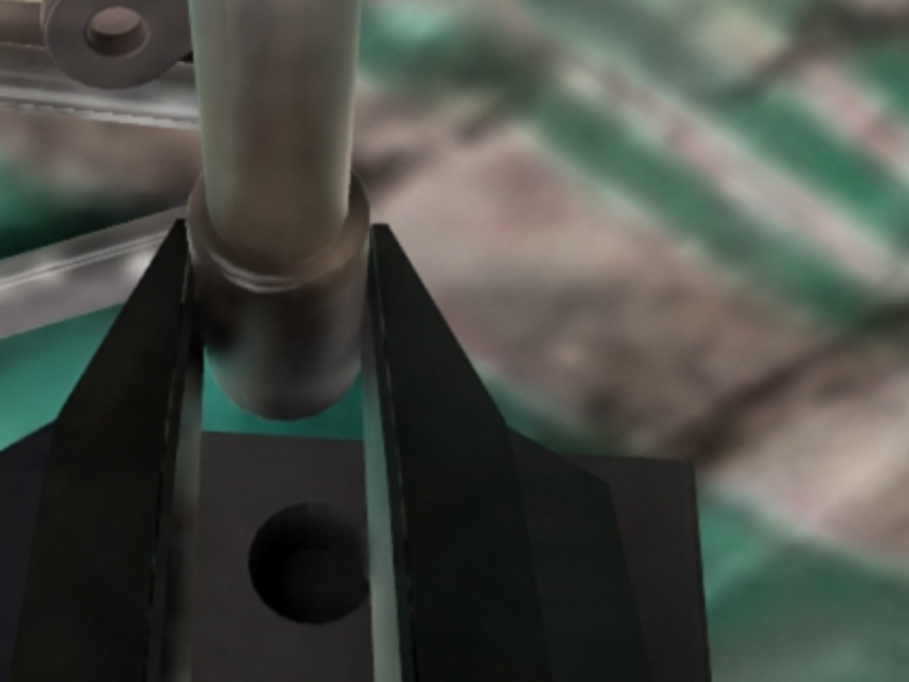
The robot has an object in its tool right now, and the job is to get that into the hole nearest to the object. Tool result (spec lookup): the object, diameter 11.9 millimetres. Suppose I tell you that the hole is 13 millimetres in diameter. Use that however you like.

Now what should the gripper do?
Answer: Tilt the object's rear end 6 degrees farther from the camera, pivoting on its leading end. Move the object 2.0 mm right and 2.4 mm farther from the camera. Then push it straight in.
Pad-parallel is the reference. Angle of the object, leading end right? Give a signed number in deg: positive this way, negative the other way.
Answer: 1
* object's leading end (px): (285, 353)
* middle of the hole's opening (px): (313, 561)
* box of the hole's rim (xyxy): [247, 502, 378, 624]
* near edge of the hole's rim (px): (314, 625)
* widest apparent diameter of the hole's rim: 131 px
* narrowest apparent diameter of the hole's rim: 121 px
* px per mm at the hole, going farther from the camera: 9.5
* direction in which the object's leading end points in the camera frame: [0.03, 0.50, 0.86]
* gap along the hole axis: 45.7 mm
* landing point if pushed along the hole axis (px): (293, 584)
